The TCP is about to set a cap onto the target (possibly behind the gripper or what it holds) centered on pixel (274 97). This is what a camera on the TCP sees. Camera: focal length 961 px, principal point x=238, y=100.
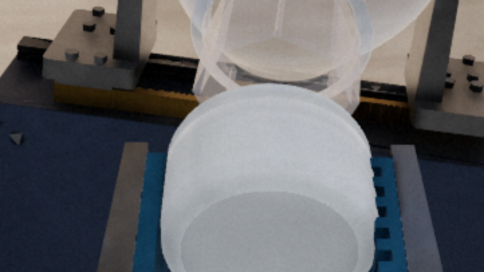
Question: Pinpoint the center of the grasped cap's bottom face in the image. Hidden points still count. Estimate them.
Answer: x=269, y=153
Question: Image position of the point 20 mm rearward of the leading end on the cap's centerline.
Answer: x=269, y=245
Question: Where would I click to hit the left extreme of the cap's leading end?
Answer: x=172, y=146
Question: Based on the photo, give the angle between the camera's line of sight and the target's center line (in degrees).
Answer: 40.5 deg
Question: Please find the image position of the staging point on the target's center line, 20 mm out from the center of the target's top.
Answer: x=263, y=183
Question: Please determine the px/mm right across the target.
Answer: 6.0
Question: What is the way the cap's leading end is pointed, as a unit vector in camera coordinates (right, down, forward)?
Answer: [0.02, -0.63, 0.77]
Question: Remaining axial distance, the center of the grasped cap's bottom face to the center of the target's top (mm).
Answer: 7.4 mm
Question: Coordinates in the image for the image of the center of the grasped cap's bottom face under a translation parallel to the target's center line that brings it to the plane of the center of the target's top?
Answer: x=273, y=123
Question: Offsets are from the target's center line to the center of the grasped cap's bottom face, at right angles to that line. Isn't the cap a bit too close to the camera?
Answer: No
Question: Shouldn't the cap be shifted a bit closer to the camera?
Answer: Yes
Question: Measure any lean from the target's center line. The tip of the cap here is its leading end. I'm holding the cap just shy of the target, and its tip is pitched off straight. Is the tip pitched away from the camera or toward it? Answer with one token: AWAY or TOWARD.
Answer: AWAY
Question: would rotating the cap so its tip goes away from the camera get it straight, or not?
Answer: no
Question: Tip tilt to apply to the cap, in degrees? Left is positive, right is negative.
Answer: -5.3°
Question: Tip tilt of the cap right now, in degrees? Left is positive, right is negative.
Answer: +5.3°
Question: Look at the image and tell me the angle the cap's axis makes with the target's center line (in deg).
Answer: 5.5 deg
